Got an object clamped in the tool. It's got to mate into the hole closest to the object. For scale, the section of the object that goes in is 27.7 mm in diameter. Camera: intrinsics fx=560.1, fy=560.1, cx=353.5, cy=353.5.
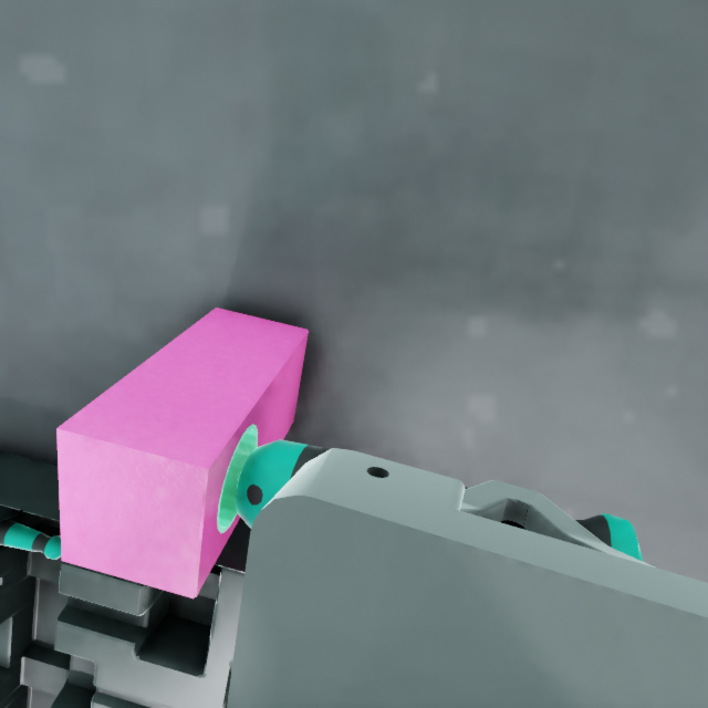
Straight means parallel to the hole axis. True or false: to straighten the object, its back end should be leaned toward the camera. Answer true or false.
false
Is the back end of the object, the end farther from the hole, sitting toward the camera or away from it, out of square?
Toward the camera
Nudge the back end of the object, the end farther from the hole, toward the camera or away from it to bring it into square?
Away from it
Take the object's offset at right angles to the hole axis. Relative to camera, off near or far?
Near
